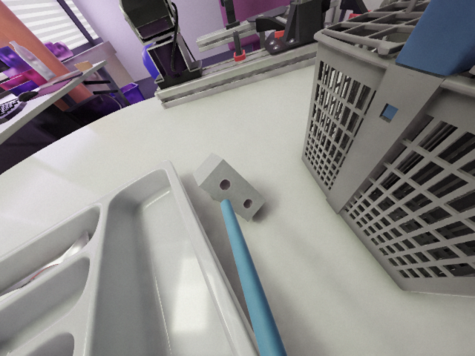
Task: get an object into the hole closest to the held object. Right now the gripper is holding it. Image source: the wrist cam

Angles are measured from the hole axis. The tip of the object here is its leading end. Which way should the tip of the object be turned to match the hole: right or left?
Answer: Left
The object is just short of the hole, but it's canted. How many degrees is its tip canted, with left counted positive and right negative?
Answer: -9°
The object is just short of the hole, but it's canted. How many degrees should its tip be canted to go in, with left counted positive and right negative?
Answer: +9°
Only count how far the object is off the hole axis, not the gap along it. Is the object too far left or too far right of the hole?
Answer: left
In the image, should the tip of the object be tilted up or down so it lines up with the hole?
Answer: down
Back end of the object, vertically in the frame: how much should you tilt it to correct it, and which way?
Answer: 5°, up
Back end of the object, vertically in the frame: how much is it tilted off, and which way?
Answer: 5°, down
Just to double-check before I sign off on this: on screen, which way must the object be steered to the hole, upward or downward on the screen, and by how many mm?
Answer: Upward, 8 mm
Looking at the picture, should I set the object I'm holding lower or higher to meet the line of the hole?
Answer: higher
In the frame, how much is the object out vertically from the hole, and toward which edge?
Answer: 8 mm, toward the bottom edge
